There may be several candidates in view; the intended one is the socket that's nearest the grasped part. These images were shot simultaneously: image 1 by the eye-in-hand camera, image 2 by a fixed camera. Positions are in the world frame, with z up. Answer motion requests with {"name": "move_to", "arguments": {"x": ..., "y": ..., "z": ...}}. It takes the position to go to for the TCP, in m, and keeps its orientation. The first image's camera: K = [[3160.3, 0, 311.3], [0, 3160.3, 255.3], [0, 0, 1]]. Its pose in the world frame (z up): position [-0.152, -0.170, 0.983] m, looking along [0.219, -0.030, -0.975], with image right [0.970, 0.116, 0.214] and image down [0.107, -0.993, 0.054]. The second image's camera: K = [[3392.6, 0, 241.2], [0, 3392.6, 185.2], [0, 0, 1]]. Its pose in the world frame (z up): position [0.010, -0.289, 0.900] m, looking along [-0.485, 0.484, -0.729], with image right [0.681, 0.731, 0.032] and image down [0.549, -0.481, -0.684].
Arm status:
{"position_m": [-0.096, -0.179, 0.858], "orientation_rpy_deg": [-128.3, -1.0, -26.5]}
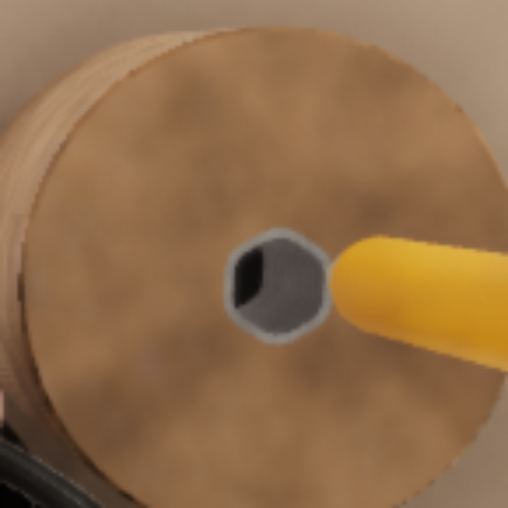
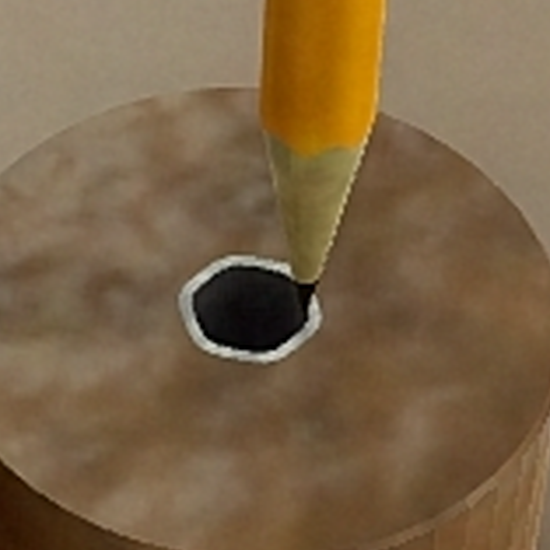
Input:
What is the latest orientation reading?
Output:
[-128.3, -1.0, -26.5]
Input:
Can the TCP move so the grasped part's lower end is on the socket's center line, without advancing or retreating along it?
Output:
{"name": "move_to", "arguments": {"x": -0.100, "y": -0.181, "z": 0.858}}
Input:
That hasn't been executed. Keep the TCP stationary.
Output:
{"name": "move_to", "arguments": {"x": -0.096, "y": -0.179, "z": 0.858}}
